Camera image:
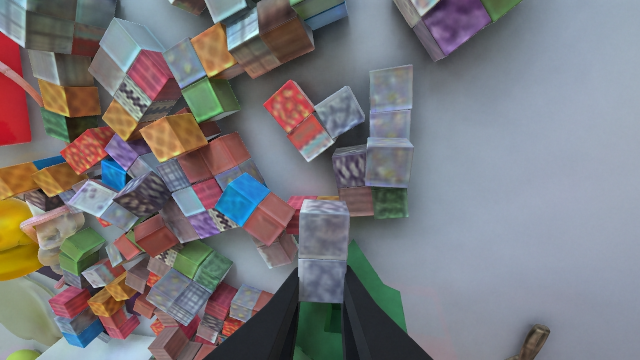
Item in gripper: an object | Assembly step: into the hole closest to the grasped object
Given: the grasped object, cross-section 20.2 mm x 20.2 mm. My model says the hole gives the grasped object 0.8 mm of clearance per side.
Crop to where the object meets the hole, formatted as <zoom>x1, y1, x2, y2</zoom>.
<zoom>220, 160, 420, 360</zoom>
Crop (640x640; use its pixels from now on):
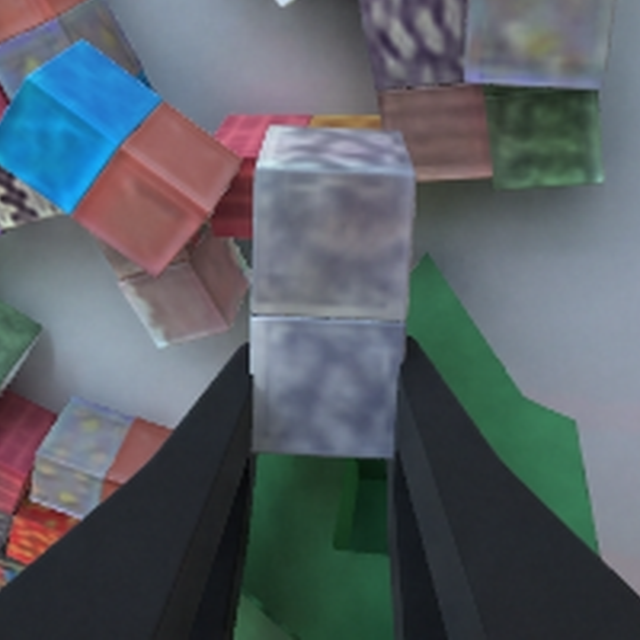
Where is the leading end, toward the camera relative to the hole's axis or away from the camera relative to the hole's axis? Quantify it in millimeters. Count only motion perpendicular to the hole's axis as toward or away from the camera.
Toward, 1.0 mm
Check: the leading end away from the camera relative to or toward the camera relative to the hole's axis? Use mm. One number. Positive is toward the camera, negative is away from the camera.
1.0
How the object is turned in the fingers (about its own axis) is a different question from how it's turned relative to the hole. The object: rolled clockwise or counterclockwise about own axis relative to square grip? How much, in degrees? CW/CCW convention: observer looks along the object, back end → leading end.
Counterclockwise, 1°
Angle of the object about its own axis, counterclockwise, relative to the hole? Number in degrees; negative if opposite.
10
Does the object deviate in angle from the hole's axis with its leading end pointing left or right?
Left
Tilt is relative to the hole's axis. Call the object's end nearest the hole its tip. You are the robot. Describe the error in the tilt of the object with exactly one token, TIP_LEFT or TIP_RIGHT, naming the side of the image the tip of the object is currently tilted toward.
TIP_LEFT
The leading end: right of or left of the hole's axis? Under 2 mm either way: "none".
Left
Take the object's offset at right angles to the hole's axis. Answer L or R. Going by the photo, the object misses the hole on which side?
L
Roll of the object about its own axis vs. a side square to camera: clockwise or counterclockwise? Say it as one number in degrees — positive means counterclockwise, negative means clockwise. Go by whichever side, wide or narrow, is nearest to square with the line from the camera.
1
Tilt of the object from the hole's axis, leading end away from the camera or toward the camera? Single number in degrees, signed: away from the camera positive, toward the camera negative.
-10
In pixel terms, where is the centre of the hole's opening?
[410, 488]
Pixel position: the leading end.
[323, 409]
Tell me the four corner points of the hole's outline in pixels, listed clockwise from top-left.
[351, 426], [479, 435], [483, 565], [331, 549]
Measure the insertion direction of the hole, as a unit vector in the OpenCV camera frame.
[0.11, 0.93, 0.35]
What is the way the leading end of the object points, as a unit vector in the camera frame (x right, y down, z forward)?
[-0.04, 0.98, 0.18]
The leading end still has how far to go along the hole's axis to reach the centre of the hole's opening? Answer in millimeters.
19.3 mm
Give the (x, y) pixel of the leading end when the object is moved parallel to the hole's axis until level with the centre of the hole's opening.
[336, 503]
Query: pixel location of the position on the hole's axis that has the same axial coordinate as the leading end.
[402, 394]
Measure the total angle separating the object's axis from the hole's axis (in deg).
14°
